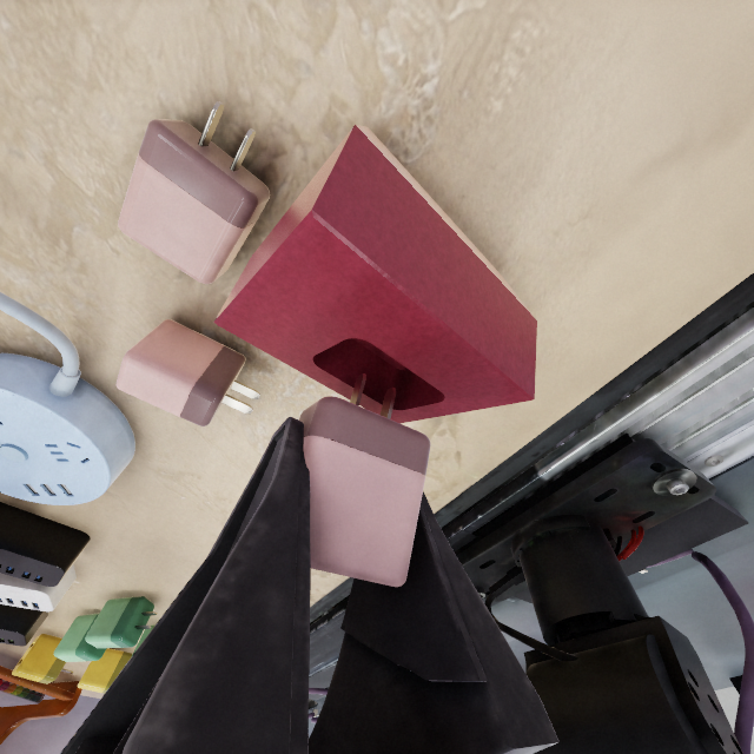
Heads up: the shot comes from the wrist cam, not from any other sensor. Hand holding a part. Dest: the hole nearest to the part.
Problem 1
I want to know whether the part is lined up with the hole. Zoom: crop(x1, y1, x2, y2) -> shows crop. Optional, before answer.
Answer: crop(220, 280, 580, 640)
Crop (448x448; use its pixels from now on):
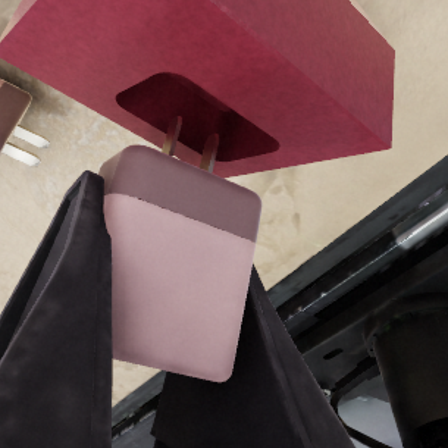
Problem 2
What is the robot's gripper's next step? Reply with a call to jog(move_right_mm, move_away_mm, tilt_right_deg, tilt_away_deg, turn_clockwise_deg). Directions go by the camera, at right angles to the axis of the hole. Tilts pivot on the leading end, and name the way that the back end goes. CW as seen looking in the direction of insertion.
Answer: jog(0.4, 0.2, -1, -1, 11)
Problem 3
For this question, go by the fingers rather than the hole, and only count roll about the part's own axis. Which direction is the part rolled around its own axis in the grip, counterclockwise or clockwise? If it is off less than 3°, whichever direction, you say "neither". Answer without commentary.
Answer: Counterclockwise
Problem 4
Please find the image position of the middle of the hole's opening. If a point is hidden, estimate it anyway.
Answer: (198, 124)
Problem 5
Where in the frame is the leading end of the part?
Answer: (195, 126)
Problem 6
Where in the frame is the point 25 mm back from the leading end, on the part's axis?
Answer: (174, 208)
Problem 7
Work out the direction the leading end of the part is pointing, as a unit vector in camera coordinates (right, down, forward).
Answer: [0.22, -0.87, 0.44]
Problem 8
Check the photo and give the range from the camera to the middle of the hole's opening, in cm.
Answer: 12.8 cm
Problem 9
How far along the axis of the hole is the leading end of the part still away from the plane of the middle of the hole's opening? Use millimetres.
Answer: 1.1 mm
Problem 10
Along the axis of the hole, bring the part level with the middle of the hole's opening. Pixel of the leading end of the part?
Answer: (196, 123)
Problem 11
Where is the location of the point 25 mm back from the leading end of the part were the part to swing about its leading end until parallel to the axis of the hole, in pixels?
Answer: (173, 207)
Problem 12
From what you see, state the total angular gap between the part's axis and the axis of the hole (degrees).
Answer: 2
